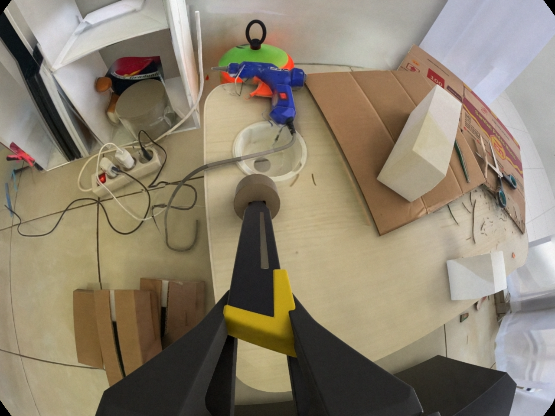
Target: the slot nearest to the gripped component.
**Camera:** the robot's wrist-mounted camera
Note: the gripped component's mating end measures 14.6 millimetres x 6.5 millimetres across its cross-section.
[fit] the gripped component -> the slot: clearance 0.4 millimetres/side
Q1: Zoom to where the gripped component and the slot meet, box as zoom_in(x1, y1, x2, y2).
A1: zoom_in(220, 160, 320, 260)
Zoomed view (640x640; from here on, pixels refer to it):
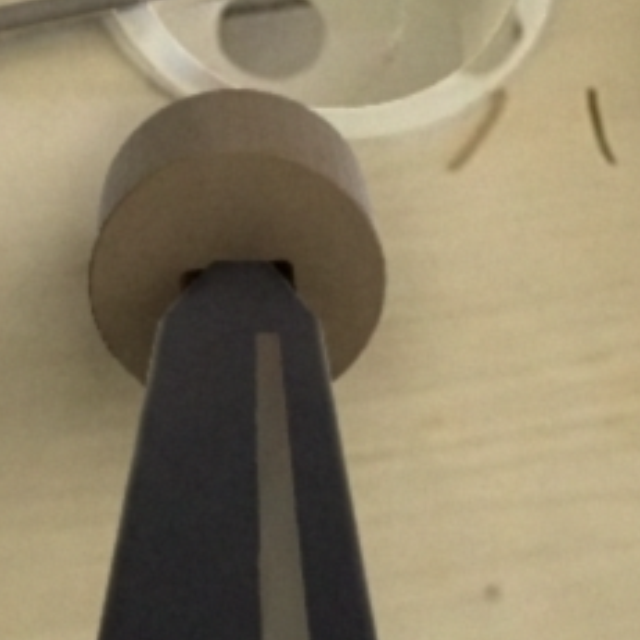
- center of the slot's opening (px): (237, 289)
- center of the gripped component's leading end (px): (240, 269)
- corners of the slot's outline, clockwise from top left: (177, 271), (292, 258), (297, 306), (184, 319)
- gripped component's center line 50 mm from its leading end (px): (239, 445)
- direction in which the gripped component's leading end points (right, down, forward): [-0.08, -0.37, 0.92]
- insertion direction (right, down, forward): [-0.10, -0.46, 0.88]
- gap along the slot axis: 1.4 mm
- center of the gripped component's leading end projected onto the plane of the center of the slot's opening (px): (240, 264)
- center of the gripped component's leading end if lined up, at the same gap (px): (238, 293)
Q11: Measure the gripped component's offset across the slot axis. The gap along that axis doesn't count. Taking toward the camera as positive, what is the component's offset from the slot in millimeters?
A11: 3.6 mm
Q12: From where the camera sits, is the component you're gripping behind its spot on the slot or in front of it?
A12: In front
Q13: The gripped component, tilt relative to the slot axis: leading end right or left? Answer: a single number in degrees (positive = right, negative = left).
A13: 1
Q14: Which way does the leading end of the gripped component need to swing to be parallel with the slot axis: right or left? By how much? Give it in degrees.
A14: left, 1°
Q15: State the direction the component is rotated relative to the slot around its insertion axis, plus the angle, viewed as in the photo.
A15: clockwise, 7°
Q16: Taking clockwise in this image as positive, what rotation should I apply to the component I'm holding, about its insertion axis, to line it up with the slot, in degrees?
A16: -7°
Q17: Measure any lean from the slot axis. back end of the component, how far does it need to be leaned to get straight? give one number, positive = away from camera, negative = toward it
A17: +5°
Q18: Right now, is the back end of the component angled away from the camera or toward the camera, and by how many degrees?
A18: Toward the camera, 5 degrees
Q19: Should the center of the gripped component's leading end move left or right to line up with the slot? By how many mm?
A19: left, 0.5 mm
